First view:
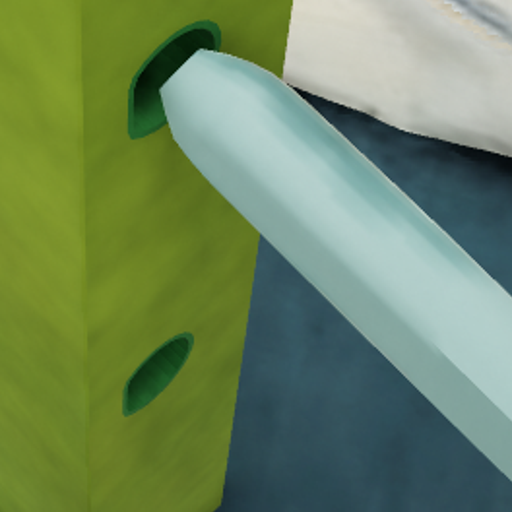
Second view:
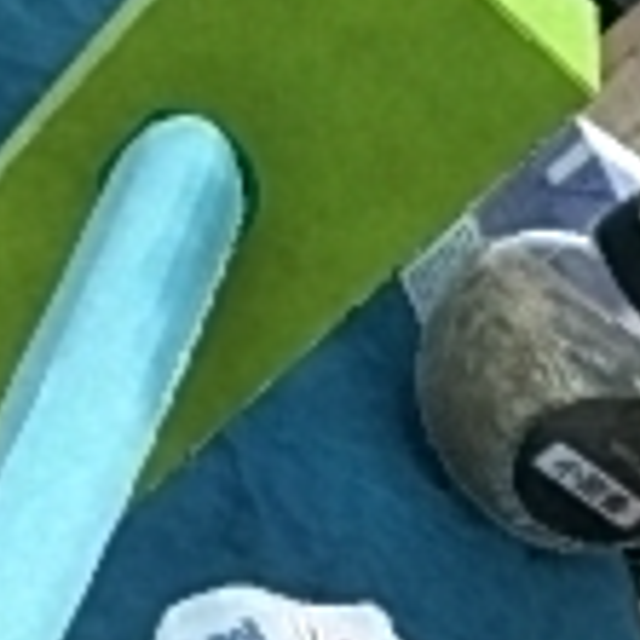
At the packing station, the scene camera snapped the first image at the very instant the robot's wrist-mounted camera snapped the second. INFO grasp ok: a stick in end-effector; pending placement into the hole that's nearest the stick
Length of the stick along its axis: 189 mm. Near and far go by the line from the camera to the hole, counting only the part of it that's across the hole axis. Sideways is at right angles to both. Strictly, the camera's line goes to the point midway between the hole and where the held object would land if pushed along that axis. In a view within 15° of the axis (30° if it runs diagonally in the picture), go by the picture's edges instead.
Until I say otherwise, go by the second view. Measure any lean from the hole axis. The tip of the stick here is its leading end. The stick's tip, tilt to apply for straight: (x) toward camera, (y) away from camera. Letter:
y
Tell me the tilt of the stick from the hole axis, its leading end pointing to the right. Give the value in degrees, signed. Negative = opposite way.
0
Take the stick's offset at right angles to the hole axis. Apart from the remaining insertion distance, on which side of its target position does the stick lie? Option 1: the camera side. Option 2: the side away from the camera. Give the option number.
1
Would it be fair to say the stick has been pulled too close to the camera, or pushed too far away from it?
pulled
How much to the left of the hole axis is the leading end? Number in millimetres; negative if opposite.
0
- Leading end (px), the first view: (179, 69)
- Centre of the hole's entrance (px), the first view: (169, 80)
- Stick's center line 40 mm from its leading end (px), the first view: (439, 323)
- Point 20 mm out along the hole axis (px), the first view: (295, 183)
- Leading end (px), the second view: (197, 139)
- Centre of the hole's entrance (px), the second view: (176, 183)
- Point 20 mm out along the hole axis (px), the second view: (141, 262)
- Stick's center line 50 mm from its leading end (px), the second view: (33, 502)
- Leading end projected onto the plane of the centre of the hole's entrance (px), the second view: (202, 127)
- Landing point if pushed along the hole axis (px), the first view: (159, 52)
